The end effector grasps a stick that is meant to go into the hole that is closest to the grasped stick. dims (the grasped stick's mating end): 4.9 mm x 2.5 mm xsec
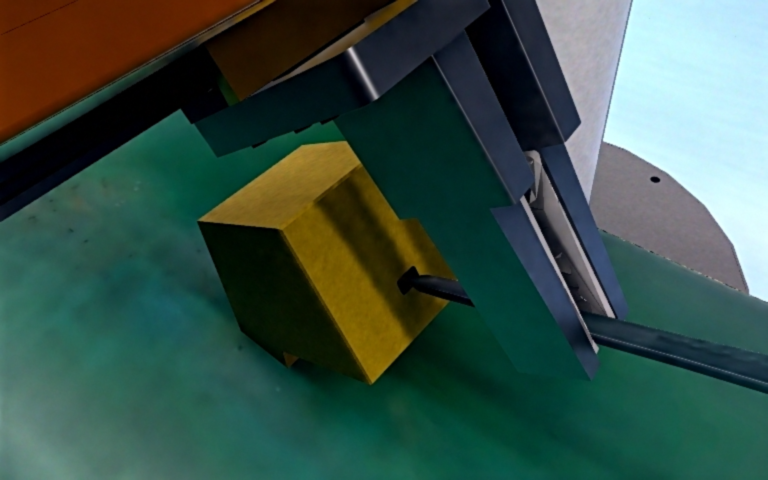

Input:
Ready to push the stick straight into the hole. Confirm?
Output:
Not yet. Tilt the stick's rear end 4 degrees toward the top of the picture and 11 degrees nearer to the camera, pivoting on its leading end. Then slide it straight in.
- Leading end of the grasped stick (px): (409, 279)
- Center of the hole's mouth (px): (408, 280)
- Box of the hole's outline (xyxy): [395, 264, 421, 296]
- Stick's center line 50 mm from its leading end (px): (625, 336)
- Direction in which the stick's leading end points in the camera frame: [-0.76, -0.17, 0.63]
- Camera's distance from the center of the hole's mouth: 14.5 cm
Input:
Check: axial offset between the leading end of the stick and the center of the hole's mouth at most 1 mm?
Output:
Yes
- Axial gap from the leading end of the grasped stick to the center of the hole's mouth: 0.4 mm
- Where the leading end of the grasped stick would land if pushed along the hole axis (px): (408, 279)
